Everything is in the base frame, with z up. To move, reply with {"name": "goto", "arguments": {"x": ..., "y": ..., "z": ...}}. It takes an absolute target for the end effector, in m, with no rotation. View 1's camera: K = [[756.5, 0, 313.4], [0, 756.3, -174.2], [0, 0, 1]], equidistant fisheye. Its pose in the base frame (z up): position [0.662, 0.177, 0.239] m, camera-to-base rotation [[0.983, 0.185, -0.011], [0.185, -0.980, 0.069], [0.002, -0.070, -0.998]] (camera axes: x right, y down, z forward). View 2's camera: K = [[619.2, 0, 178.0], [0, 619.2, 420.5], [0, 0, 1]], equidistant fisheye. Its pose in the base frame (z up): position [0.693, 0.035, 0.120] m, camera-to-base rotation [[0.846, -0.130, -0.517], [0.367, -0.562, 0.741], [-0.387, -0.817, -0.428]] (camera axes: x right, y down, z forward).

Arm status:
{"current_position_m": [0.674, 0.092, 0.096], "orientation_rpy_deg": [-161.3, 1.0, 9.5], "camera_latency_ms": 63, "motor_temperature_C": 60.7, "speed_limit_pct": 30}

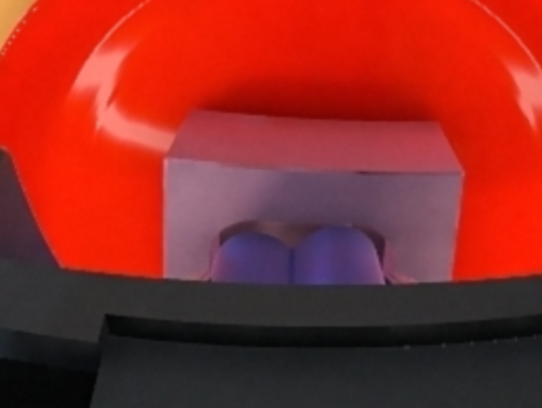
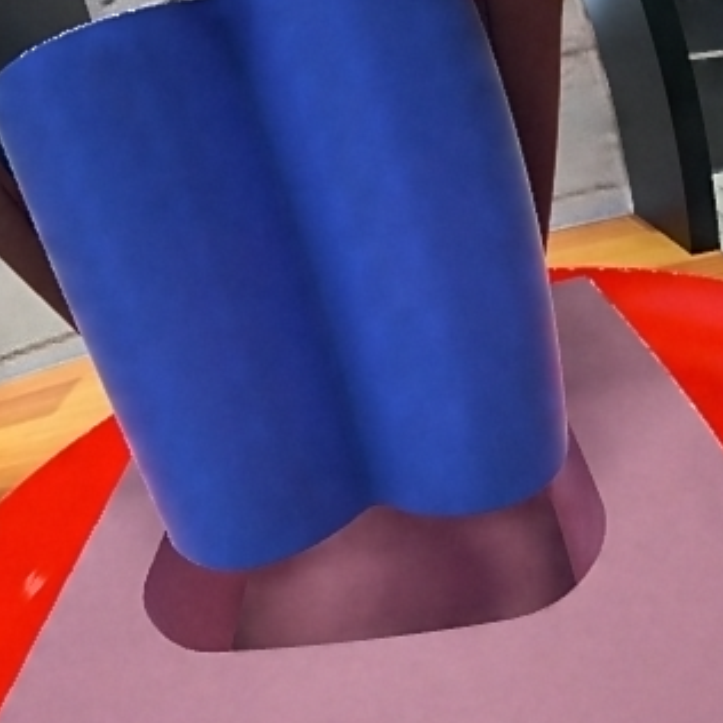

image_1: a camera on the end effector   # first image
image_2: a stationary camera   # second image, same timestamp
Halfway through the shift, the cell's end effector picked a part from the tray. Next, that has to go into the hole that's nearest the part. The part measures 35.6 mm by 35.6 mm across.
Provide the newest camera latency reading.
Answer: 63 ms

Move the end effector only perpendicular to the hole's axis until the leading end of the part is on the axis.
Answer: {"name": "goto", "arguments": {"x": 0.674, "y": 0.090, "z": 0.096}}
